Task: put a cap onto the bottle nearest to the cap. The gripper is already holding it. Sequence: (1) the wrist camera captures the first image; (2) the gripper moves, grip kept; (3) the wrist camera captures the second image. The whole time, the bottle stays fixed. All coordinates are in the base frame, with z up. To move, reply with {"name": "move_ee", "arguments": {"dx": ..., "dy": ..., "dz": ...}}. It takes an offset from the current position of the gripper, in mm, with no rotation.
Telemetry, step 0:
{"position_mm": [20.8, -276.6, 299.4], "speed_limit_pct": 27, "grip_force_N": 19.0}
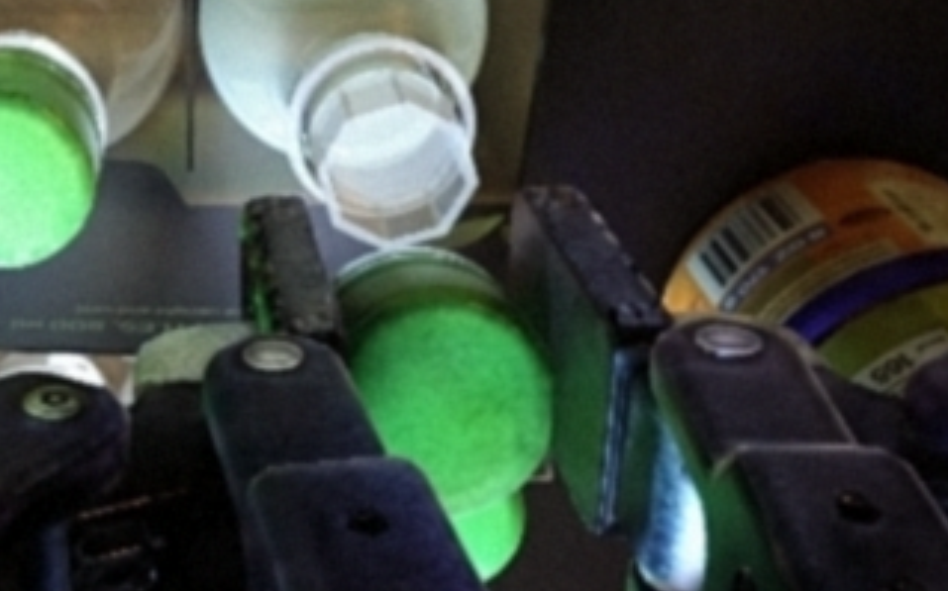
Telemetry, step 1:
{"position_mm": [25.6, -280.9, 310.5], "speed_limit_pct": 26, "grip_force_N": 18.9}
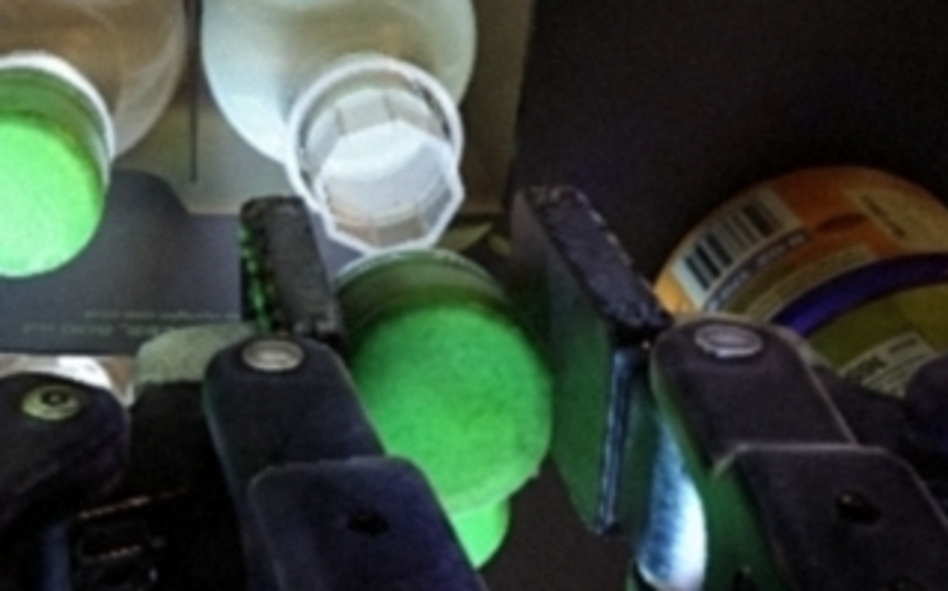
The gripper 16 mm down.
{"name": "move_ee", "arguments": {"dx": 0.0, "dy": 0.0, "dz": -16.0}}
